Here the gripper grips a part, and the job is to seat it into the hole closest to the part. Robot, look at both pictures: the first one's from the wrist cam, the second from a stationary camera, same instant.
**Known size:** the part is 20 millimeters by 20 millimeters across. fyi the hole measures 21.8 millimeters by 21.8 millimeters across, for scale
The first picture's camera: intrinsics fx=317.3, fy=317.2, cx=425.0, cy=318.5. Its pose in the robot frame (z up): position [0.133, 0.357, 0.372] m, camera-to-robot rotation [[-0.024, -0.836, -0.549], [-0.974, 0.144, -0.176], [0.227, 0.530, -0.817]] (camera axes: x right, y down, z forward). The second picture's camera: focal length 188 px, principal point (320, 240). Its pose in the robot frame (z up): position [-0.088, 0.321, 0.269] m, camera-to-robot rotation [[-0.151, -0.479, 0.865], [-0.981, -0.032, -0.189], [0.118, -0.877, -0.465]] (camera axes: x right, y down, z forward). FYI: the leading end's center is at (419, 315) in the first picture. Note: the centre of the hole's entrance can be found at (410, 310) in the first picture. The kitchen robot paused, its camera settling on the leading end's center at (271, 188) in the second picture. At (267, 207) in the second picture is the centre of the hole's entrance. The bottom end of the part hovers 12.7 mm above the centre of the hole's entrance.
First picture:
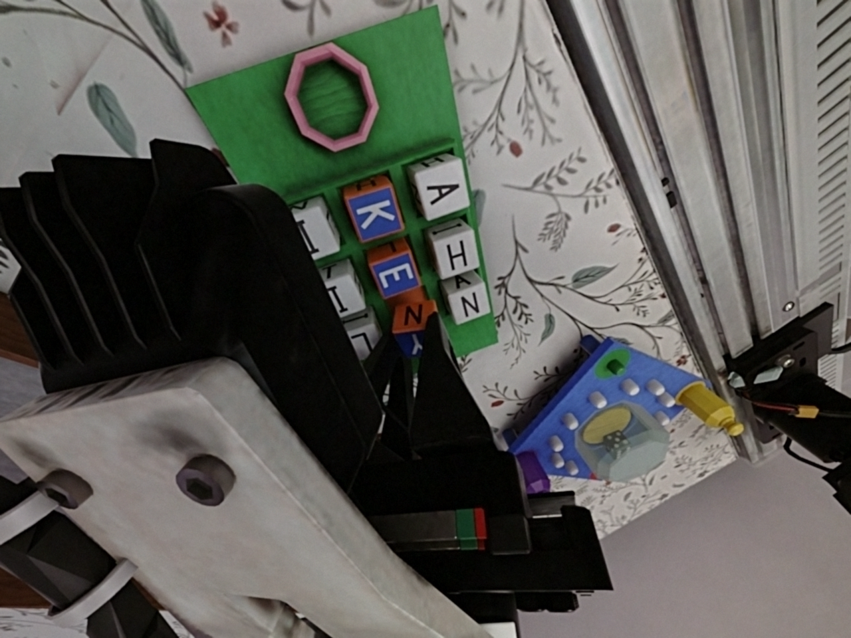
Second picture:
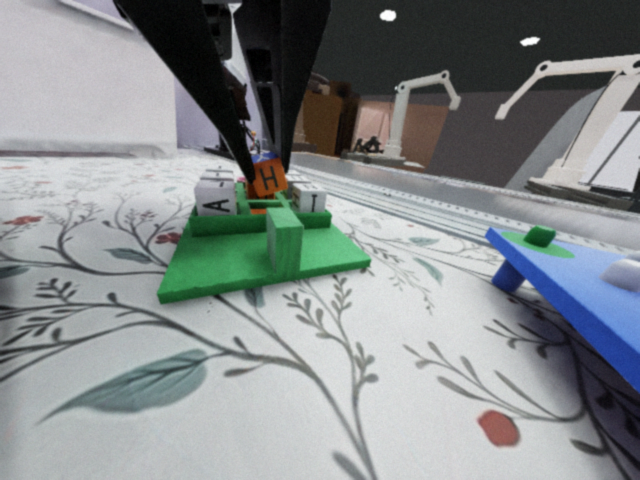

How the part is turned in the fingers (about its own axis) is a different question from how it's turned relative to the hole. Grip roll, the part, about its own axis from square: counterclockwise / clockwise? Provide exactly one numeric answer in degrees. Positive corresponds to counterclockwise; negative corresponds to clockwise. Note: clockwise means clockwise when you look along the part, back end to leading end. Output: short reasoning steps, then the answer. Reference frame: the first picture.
Across its leading end, its midline runs from (401, 318) to (438, 313)
Square in the fingers, that would run from (401, 320) to (437, 311)
So it's rolled about 8° clockwise
=> -8
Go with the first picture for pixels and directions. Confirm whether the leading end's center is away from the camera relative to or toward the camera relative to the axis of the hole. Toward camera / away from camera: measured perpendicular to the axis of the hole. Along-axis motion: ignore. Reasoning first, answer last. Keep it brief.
The first picture: leading end at (419, 315), hole at (410, 310)
The second picture: leading end at (271, 188), hole at (267, 207)
Let g be the gap along the axis, d the offset away from the first picture's camera, and s the offset to the right in the first picture
s ≈ 3.4 mm
In the first picture it looks 4.3 mm out along the axis: 0.54 g + 0.84 d - 0.02 s = 4.3
In the second picture it looks 13.1 mm out along the axis: 0.94 g - 0.32 d + 0.06 s = 13.1
Solving: g = 12.7 mm, d = -3.0 mm
=> Toward
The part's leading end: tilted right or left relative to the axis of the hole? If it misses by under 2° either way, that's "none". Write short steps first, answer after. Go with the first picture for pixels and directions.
Leading end at (419, 315)
20 mm back along its center line: (417, 344)
If it were straight, that would be at (428, 338)
The difference has a component of 12.9 px left
At about 2.13 px/mm, that's 12.9 / 2.13 = 6.1 mm
Its back end leans asin(6.1 / 20) = 18° that way, so its leading end points right
=> Right
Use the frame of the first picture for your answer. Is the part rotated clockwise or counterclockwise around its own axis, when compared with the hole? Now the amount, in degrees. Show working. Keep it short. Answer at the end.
Across its leading end, its midline runs from (401, 318) to (438, 313)
Matched to the hole, that would run from (401, 318) to (438, 312)
So it's rolled about 2° clockwise
=> Clockwise, 2°
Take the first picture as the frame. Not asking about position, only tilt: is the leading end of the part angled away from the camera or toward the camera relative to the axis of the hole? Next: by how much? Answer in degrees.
Toward, 5°
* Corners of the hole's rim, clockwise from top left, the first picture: (383, 300), (424, 285), (435, 319), (397, 333)
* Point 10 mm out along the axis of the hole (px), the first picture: (414, 319)
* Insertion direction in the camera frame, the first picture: [-0.23, -0.53, 0.82]
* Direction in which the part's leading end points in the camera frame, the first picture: [0.04, -0.68, 0.73]
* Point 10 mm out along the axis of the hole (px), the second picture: (267, 193)
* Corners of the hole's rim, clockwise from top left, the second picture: (247, 202), (280, 201), (288, 212), (250, 214)
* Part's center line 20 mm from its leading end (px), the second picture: (261, 157)
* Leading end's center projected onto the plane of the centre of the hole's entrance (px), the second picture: (271, 205)
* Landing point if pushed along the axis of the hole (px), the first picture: (414, 303)
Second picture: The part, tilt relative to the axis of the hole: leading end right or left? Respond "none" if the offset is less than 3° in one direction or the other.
Right
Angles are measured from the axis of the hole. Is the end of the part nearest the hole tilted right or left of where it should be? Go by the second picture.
right
